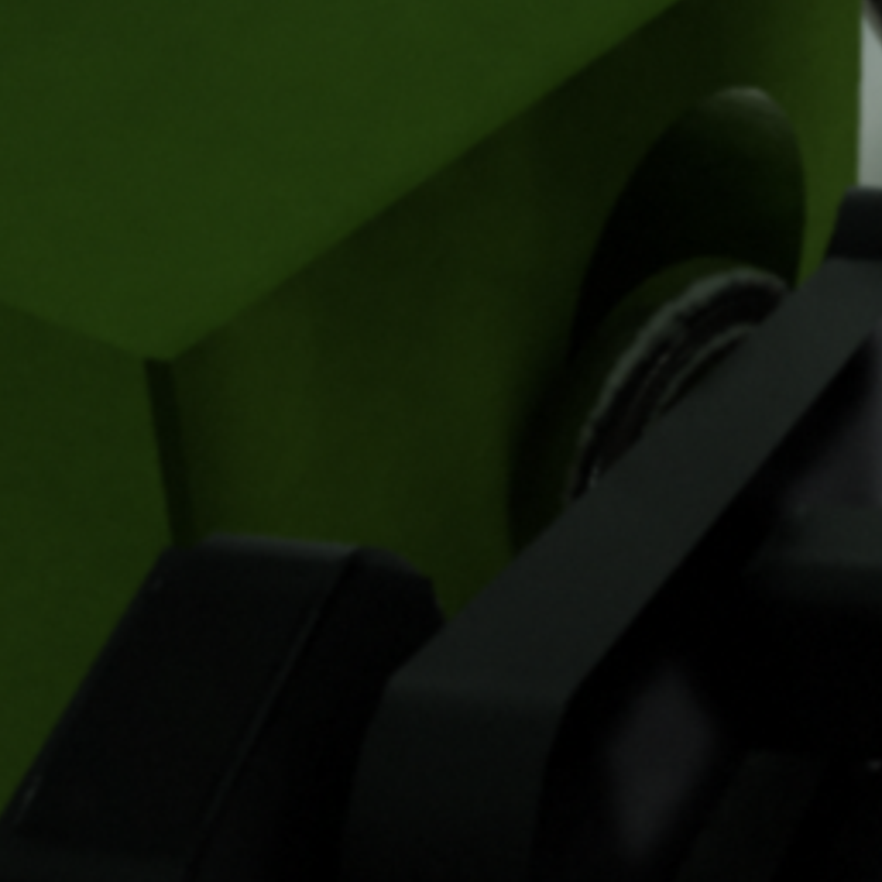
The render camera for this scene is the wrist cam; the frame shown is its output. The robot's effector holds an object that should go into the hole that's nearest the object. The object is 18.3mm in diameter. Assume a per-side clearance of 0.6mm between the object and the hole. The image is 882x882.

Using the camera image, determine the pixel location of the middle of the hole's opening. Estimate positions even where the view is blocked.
x=691, y=302
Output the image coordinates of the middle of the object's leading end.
x=646, y=450
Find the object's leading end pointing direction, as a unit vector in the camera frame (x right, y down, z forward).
[-0.81, -0.32, 0.50]
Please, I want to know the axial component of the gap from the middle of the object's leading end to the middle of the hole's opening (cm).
0.10
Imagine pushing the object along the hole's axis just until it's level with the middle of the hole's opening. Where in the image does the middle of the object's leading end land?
x=628, y=444
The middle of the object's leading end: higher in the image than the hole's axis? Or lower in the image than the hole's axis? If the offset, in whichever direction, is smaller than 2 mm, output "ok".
Lower
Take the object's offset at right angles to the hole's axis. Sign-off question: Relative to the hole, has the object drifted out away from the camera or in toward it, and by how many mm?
In toward the camera, 1.1 mm
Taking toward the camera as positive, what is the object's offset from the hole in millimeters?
1.1 mm
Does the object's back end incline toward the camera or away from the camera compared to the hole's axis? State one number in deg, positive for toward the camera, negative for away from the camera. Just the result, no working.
4
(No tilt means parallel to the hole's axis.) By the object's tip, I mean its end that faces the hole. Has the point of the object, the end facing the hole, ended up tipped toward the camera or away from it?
Away from it
